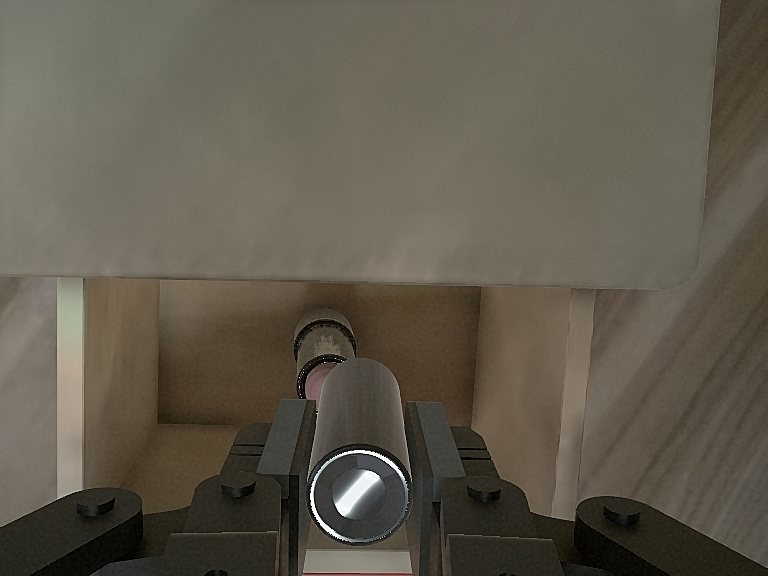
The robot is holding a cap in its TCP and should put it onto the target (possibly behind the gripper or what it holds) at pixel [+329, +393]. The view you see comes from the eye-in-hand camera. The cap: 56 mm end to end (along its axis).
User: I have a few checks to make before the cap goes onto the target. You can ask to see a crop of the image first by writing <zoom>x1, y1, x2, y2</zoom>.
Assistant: <zoom>290, 300, 440, 450</zoom>
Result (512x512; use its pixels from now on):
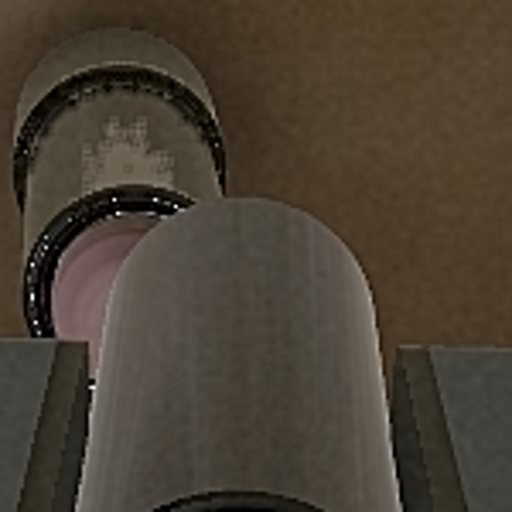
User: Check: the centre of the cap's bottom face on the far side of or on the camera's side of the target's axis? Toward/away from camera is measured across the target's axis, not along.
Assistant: Far side
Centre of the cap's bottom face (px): (240, 327)
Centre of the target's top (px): (136, 320)
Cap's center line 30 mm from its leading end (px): (239, 481)
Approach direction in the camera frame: [-0.09, -0.13, 0.99]
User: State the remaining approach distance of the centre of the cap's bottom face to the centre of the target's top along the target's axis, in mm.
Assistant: Can't tell exactly from nearly end-on: probably 0 to 6 mm. A look from the side would help.
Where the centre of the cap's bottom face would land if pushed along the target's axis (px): (239, 323)
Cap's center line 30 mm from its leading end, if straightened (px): (271, 462)
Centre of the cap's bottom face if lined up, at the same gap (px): (136, 324)
